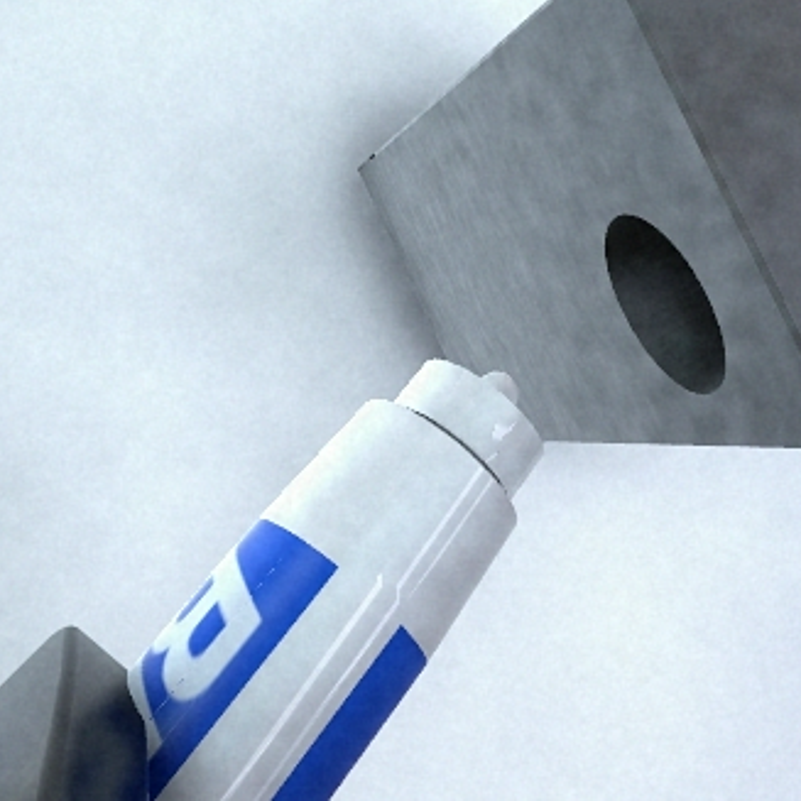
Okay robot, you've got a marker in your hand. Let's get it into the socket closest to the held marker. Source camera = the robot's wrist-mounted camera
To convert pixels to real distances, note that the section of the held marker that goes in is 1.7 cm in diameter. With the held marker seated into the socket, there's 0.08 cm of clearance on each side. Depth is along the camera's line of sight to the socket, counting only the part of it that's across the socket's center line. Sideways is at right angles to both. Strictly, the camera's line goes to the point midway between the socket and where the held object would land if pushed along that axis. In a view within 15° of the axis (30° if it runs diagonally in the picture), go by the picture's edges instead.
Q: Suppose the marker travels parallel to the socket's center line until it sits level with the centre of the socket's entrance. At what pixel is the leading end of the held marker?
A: (674, 287)

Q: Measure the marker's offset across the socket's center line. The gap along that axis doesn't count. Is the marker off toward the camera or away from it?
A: toward

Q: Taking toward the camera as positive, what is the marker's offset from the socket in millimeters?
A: 4.1 mm

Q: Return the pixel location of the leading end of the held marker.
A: (509, 377)

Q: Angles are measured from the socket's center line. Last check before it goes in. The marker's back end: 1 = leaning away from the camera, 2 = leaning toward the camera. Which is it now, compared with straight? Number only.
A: 2

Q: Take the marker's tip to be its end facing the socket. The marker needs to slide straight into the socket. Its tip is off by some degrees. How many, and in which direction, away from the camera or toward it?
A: 4 degrees, away from the camera.

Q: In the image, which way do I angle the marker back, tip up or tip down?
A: Tip down

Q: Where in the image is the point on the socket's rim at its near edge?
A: (701, 283)

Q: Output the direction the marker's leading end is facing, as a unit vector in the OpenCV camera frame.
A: [0.58, -0.64, 0.50]

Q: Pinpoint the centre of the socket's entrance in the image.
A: (662, 304)

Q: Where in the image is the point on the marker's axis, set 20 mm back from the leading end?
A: (358, 571)

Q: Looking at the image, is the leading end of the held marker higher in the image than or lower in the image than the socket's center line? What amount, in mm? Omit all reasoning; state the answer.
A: 0.8 mm higher

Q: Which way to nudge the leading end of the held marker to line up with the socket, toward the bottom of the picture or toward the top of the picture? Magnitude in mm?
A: 0.8 mm down

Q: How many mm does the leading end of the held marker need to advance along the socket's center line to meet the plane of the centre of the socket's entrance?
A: 17.8 mm

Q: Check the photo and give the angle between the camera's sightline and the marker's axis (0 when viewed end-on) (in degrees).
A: 70
